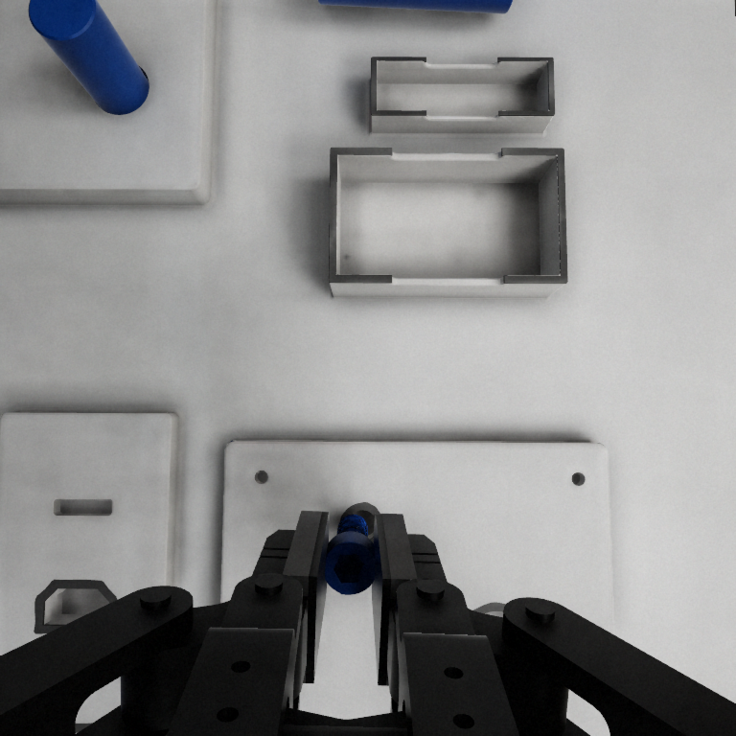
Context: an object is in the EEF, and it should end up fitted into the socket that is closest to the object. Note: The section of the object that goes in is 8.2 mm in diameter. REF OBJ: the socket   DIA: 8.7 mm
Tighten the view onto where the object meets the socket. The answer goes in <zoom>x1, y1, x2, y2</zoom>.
<zoom>290, 480, 390, 580</zoom>
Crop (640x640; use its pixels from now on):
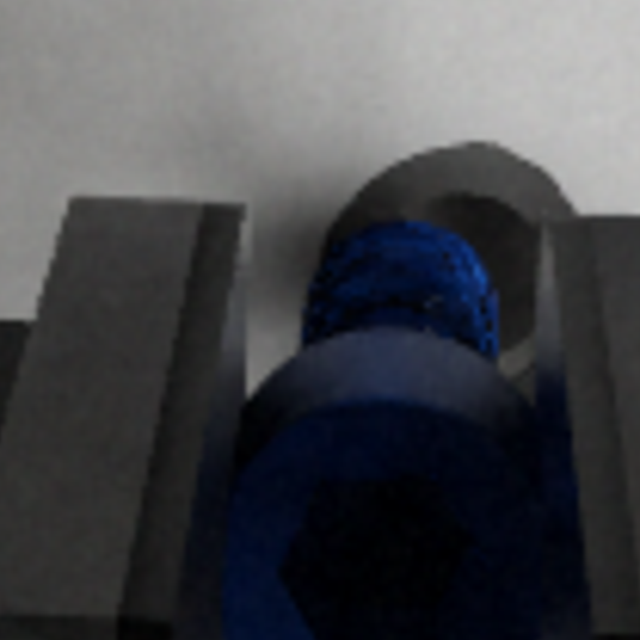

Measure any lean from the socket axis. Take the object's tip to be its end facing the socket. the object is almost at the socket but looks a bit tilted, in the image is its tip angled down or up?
its tip is angled up.

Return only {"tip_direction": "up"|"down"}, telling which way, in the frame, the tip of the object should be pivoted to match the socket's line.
{"tip_direction": "down"}

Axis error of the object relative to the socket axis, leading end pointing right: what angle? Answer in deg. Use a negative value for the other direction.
0

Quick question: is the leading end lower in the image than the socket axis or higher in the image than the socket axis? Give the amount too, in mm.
0.1 mm lower

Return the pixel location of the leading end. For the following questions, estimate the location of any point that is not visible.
(400, 309)

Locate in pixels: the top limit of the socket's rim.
(460, 192)

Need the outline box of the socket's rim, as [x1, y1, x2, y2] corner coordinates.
[362, 194, 559, 395]

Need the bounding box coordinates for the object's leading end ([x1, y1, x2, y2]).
[304, 215, 497, 403]

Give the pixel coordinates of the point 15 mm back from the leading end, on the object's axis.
(391, 438)

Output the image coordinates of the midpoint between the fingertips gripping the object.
(382, 528)

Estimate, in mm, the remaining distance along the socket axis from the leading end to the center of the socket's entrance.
Unclear from nearly end-on: probably 0 to 18 mm. A look from the side would settle it.

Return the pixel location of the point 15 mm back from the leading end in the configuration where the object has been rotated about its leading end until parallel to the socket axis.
(390, 367)

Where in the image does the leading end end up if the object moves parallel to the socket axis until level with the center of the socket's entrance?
(403, 298)
